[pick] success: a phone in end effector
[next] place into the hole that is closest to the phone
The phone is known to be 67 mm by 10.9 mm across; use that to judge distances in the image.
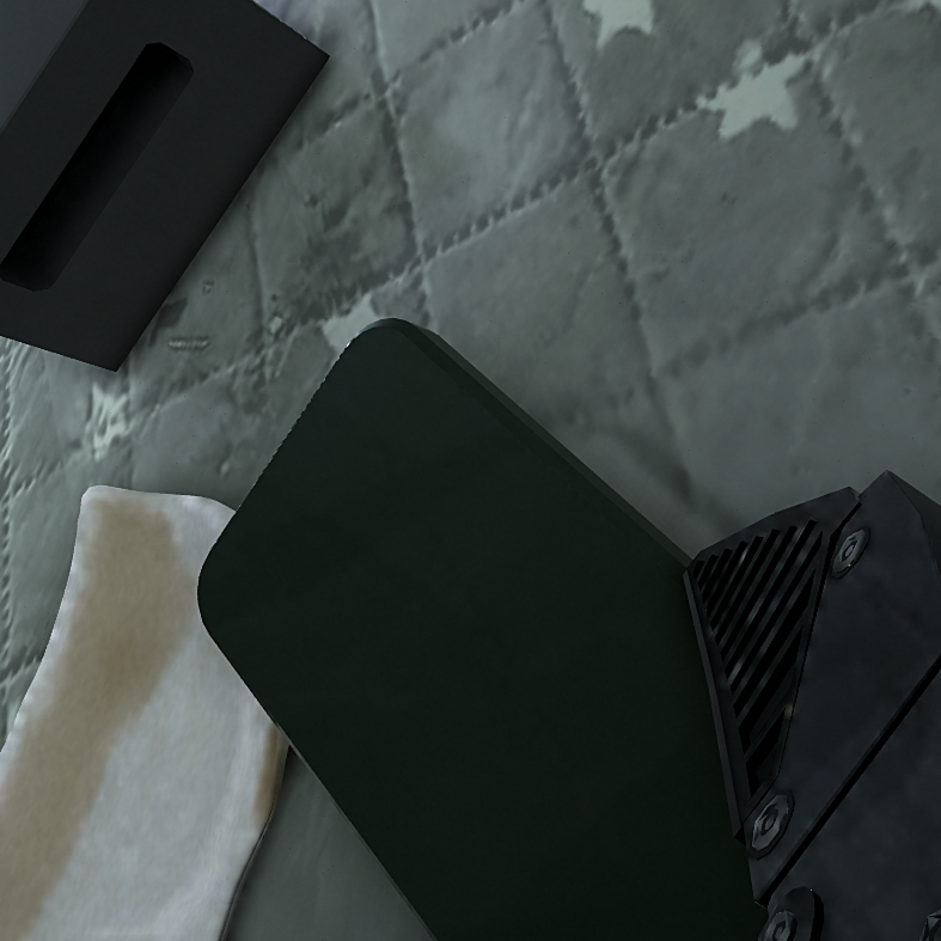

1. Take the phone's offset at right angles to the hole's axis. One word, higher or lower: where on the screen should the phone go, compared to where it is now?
higher

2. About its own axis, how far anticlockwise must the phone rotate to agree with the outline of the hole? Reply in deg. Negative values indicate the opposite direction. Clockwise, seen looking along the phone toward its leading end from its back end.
-2

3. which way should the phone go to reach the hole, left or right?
right

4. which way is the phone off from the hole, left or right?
left

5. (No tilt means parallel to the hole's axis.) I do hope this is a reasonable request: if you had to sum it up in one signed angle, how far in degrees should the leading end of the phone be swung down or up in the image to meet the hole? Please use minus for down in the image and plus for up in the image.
-4°

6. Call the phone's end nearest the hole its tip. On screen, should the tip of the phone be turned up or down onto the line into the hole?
down

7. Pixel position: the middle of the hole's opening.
(97, 170)

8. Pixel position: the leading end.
(291, 449)

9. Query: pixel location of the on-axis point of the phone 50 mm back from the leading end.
(456, 631)

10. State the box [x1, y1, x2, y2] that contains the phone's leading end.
[189, 318, 392, 573]

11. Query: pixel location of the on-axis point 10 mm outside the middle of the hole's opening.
(111, 186)

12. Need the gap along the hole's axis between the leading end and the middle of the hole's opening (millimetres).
113.5 mm

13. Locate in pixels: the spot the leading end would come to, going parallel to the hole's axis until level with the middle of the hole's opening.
(82, 190)
